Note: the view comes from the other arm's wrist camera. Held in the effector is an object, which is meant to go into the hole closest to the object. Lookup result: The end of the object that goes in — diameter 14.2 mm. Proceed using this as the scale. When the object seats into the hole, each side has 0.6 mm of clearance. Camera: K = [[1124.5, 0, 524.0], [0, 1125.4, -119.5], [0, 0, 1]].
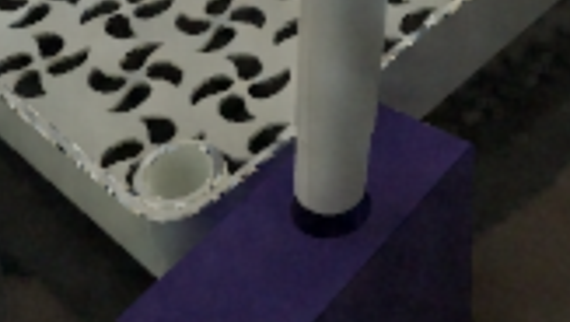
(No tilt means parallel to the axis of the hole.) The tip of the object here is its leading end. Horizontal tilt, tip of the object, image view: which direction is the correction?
Right
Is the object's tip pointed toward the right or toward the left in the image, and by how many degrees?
Toward the left, 6°
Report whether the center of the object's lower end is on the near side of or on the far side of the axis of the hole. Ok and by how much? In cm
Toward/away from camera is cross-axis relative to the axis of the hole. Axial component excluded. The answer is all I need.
Near side, 0.38 cm
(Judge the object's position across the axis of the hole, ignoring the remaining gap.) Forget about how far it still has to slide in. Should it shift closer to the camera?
No
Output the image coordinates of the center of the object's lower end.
(329, 191)
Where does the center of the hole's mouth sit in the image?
(331, 207)
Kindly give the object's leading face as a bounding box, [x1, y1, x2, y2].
[294, 165, 364, 217]
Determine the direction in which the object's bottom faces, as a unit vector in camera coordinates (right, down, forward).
[-0.14, 0.85, 0.50]
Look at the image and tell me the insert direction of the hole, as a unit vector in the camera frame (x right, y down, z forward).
[-0.03, 0.86, 0.51]
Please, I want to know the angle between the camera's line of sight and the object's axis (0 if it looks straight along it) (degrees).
43°
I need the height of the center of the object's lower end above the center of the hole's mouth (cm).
0.81 cm
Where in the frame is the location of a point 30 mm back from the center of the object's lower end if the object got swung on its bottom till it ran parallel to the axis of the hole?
(320, 64)
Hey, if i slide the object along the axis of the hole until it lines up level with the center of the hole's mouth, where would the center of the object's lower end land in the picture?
(331, 222)
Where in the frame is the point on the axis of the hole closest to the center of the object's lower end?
(329, 176)
